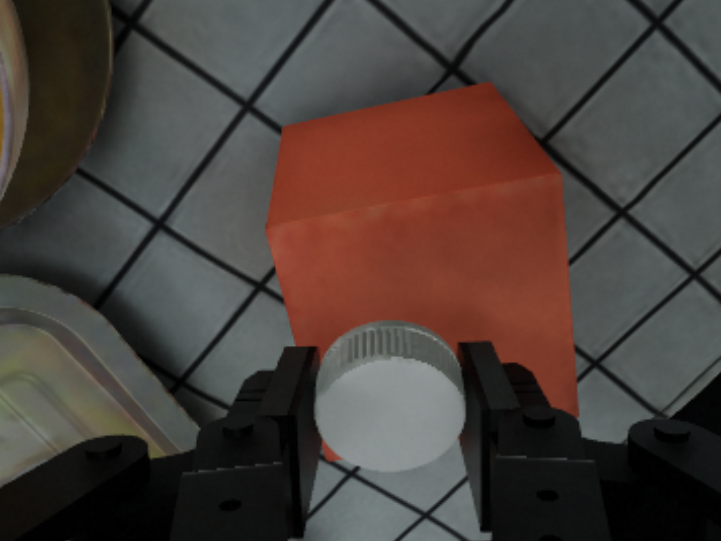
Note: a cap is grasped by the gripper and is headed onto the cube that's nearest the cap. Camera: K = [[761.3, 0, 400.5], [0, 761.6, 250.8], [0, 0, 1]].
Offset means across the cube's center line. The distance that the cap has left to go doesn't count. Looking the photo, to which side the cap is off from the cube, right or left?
Left
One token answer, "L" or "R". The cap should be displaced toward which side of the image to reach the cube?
R
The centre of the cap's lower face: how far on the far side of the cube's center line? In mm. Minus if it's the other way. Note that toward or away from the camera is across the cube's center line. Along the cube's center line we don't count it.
-6.6
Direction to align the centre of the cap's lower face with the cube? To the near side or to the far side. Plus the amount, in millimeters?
far side, 6.6 mm
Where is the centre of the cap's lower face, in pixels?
[389, 378]
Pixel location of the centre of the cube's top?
[436, 331]
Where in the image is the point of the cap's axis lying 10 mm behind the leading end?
[390, 411]
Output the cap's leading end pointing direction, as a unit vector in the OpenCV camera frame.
[-0.03, -0.48, 0.88]
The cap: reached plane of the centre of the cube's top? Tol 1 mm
no
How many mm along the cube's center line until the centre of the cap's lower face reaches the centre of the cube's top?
23.4 mm
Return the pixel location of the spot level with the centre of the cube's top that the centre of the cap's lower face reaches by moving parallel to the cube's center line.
[382, 316]
